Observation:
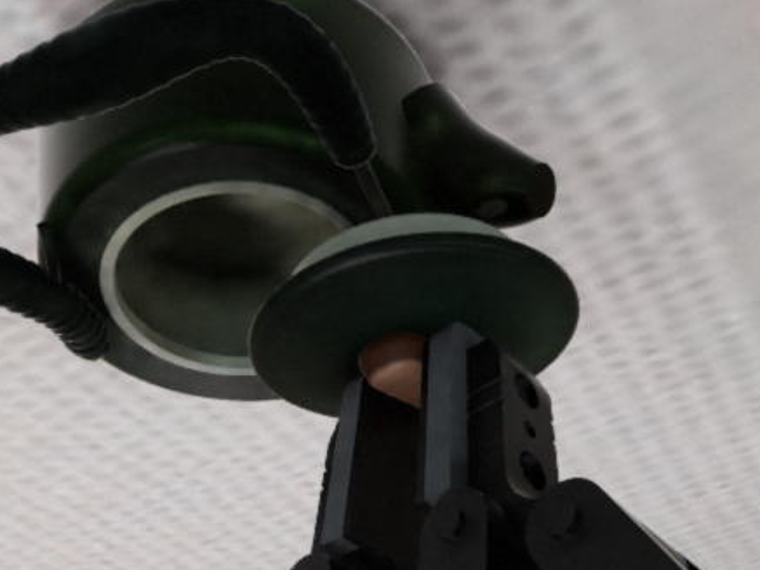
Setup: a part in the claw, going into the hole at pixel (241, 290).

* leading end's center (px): (405, 288)
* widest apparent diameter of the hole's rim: 252 px
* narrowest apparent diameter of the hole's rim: 175 px
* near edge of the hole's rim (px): (227, 193)
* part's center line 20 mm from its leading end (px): (420, 378)
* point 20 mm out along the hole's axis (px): (239, 362)
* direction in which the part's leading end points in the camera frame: [-0.10, -0.82, 0.56]
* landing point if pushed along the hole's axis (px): (397, 236)
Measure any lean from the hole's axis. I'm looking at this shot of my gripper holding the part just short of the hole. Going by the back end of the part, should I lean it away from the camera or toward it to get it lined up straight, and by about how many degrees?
Toward the camera, 9°
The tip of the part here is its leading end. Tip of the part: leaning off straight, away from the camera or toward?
Toward
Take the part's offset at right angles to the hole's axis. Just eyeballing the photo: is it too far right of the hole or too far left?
It's too far right.
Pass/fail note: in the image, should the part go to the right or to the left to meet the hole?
To the left
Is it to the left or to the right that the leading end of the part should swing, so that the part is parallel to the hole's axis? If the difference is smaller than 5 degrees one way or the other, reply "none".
none
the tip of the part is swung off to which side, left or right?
left
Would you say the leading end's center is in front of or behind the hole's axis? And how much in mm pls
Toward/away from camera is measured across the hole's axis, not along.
in front, 13.4 mm
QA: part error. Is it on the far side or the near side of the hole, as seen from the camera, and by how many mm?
Near side, 13.4 mm
